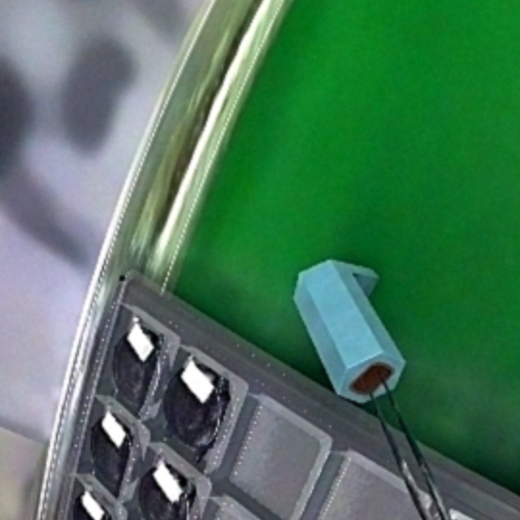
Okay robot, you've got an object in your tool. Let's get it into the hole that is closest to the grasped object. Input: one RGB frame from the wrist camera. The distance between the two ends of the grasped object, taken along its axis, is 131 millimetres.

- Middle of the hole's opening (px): (372, 379)
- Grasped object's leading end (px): (371, 375)
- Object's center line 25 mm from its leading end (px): (397, 432)
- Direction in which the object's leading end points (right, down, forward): [-0.33, -0.69, 0.65]
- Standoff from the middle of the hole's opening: 1.1 mm
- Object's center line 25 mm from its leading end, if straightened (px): (400, 428)
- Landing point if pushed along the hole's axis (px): (370, 372)
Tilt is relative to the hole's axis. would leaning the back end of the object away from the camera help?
no
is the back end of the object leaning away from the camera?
yes
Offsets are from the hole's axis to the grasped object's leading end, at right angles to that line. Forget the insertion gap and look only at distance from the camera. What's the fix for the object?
Move it away from the camera.
